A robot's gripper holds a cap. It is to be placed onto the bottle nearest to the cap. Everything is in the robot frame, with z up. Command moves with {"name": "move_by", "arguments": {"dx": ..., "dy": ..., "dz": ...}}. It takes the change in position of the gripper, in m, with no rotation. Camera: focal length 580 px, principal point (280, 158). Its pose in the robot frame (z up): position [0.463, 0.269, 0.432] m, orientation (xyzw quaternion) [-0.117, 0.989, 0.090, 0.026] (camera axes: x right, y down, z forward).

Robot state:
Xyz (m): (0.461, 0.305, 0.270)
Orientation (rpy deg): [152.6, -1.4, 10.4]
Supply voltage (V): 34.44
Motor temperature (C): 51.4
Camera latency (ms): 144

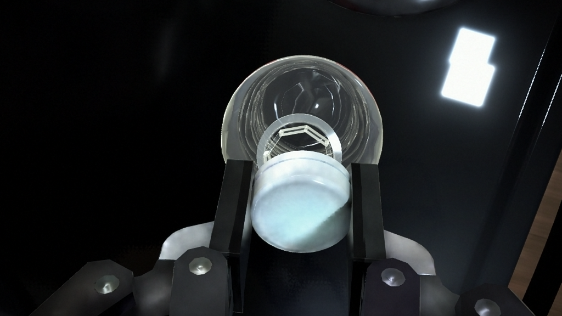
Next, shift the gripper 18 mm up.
{"name": "move_by", "arguments": {"dx": 0.000, "dy": 0.000, "dz": 0.018}}
